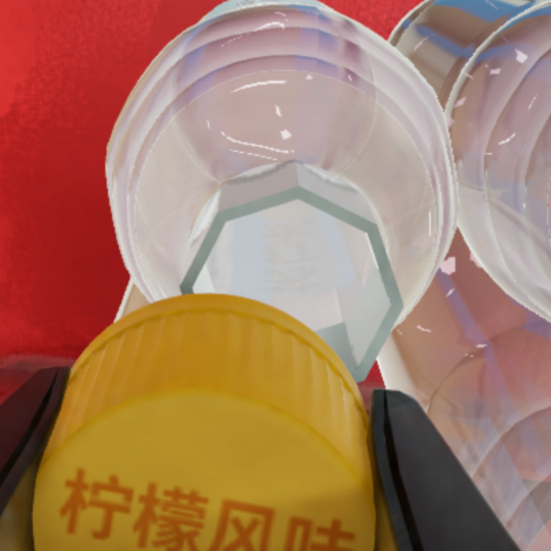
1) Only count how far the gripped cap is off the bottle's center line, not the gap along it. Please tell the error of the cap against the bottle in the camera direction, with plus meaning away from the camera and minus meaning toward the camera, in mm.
+8.9 mm
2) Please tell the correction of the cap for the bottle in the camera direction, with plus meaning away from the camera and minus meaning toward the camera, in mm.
-8.9 mm
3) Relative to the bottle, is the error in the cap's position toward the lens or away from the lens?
Away from the lens
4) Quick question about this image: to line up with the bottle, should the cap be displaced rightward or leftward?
It should be displaced rightward.
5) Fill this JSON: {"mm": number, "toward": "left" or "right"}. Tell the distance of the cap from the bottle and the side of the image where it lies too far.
{"mm": 8.4, "toward": "left"}
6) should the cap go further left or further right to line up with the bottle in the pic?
further right
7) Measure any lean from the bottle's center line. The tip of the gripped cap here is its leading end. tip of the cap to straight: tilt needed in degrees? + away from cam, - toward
+2°
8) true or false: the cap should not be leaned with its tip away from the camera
false
